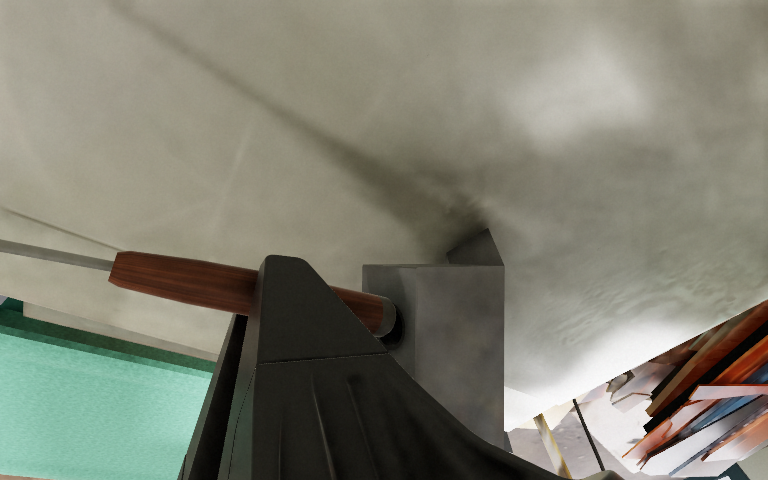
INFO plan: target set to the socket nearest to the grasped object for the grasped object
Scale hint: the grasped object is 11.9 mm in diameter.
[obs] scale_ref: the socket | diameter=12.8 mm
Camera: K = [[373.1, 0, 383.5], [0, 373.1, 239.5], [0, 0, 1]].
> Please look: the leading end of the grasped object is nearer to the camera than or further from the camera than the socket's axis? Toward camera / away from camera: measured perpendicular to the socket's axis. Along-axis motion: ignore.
Nearer
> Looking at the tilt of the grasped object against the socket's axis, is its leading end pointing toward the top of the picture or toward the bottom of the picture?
Down
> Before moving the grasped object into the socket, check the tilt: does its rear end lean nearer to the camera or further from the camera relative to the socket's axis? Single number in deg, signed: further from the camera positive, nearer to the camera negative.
1
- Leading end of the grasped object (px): (386, 317)
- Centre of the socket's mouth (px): (388, 325)
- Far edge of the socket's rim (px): (376, 327)
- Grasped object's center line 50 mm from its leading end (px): (216, 286)
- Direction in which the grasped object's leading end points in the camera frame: [0.78, 0.26, 0.56]
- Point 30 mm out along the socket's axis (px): (304, 338)
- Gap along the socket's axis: 4.2 mm
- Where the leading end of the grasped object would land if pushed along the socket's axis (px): (396, 316)
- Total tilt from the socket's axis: 14°
